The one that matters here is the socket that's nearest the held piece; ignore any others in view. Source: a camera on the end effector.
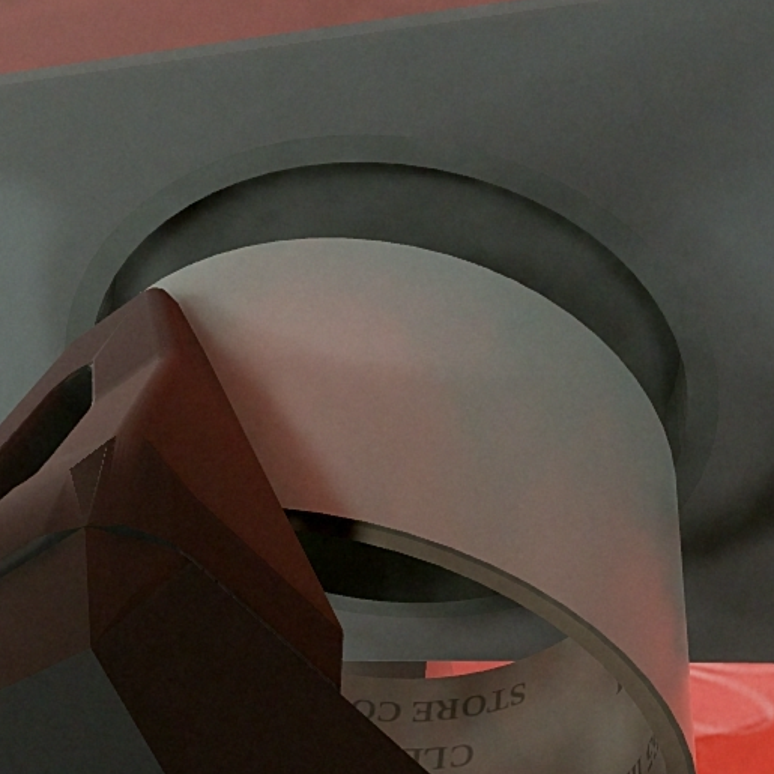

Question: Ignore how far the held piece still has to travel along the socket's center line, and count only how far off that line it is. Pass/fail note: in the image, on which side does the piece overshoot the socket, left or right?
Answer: Left
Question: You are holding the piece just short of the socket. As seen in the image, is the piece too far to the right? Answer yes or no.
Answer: No
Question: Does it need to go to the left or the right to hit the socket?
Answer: right
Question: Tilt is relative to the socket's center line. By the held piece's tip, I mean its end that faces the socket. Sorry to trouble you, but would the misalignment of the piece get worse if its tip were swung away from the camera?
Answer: Yes
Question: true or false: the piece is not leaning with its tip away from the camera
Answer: false
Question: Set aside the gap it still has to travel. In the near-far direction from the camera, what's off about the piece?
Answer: It's too near the camera.
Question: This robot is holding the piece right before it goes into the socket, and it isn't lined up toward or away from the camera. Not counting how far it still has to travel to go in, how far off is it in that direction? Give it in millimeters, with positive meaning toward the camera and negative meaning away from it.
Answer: +1 mm
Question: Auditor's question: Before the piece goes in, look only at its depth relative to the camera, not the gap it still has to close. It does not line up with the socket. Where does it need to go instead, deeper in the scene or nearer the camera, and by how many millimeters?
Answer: Deeper in the scene, 1 mm
